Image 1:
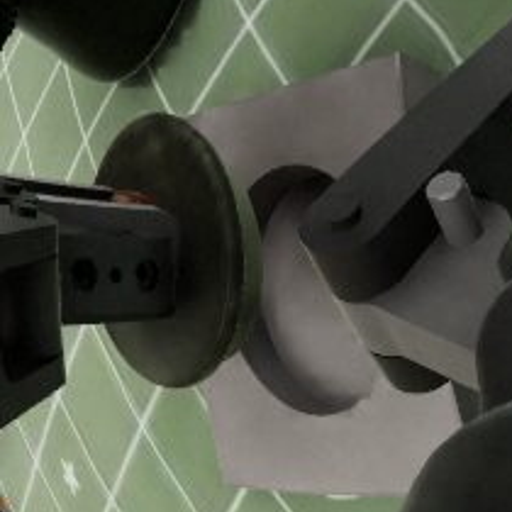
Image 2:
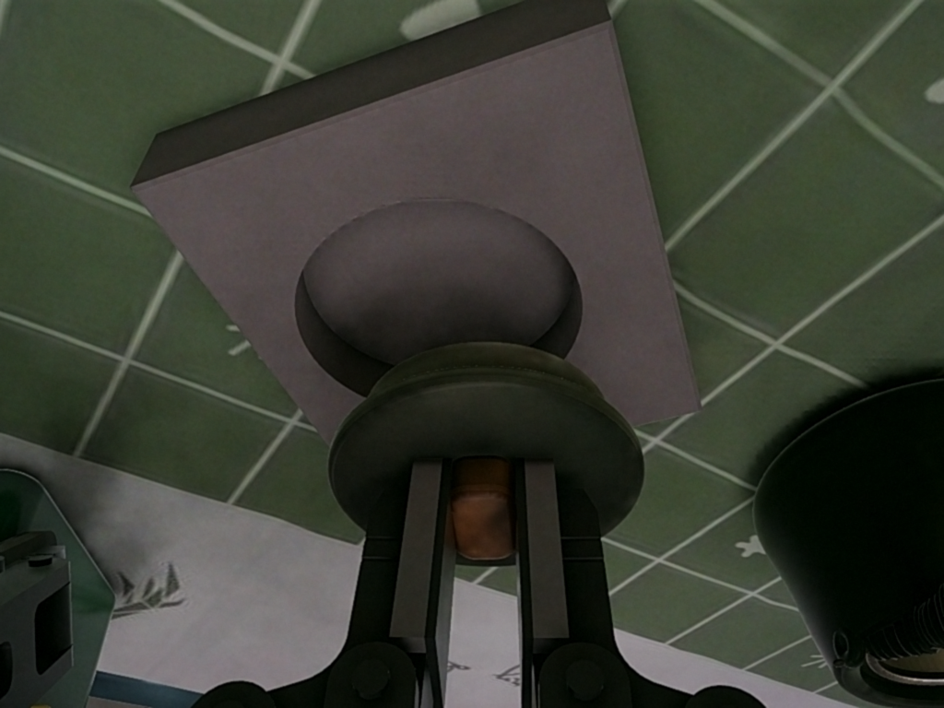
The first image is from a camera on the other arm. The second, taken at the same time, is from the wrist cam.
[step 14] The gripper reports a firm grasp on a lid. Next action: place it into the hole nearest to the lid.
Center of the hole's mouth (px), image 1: [298, 289]
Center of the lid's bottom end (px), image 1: [195, 255]
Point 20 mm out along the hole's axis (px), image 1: [241, 285]
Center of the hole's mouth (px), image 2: [439, 319]
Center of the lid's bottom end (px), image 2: [486, 428]
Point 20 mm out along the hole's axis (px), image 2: [438, 386]
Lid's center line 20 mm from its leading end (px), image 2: [484, 513]
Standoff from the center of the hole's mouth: 0.0279 m
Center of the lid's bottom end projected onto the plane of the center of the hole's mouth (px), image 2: [481, 331]
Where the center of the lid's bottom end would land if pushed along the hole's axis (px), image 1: [275, 265]

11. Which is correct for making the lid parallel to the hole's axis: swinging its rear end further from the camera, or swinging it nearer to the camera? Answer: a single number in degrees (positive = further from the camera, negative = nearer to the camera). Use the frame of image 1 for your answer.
2.5

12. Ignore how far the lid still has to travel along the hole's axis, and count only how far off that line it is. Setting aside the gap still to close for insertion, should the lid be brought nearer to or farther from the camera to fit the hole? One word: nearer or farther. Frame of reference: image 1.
nearer

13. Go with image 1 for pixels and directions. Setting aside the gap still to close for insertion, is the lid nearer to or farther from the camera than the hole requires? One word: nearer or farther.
farther
